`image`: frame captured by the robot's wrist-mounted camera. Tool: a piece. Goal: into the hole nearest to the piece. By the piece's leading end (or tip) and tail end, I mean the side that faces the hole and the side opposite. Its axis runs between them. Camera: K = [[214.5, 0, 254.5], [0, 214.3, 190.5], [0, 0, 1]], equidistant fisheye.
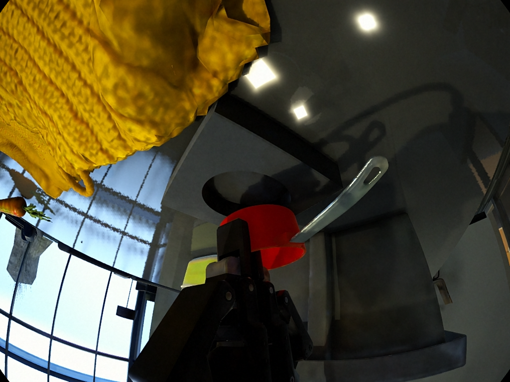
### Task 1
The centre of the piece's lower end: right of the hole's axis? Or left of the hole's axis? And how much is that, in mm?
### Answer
right, 10 mm
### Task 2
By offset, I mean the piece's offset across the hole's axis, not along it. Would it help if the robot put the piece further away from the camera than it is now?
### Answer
No
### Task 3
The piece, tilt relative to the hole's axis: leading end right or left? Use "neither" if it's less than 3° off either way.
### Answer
left
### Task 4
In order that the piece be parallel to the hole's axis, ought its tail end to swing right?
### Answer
no
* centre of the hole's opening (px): [245, 199]
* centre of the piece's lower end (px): [256, 222]
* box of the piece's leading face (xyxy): [219, 203, 293, 237]
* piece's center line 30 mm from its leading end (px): [263, 258]
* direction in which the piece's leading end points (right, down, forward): [-0.16, -0.81, 0.56]
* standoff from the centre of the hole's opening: 7 mm
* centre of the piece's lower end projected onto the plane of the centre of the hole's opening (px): [257, 214]
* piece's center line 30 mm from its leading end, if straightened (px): [254, 258]
